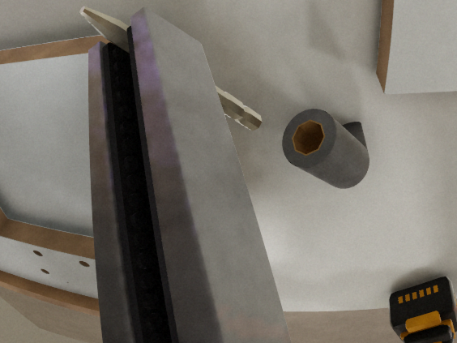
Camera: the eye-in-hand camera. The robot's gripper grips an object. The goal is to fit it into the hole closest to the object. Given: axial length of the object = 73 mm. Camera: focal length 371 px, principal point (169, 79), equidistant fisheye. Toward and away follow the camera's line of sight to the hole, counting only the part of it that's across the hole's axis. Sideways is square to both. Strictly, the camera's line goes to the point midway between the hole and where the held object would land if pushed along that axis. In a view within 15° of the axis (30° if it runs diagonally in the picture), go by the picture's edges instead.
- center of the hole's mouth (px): (308, 137)
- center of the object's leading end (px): (254, 122)
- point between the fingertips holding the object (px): (147, 56)
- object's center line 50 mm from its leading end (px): (153, 56)
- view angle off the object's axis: 37 degrees
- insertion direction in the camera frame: [0.71, 0.42, 0.57]
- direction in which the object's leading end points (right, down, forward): [0.67, 0.41, 0.62]
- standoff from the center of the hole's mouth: 14.3 mm
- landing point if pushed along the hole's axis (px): (275, 135)
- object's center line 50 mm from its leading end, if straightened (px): (145, 55)
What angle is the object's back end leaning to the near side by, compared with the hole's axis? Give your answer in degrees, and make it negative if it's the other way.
4
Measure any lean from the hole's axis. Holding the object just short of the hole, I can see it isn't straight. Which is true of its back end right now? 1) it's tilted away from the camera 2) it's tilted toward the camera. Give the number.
2
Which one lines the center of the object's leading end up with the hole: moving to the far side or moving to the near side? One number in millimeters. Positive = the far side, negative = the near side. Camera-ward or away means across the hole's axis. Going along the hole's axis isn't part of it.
-13.0
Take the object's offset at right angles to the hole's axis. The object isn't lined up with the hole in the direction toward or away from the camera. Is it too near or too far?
Too far
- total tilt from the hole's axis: 4 degrees
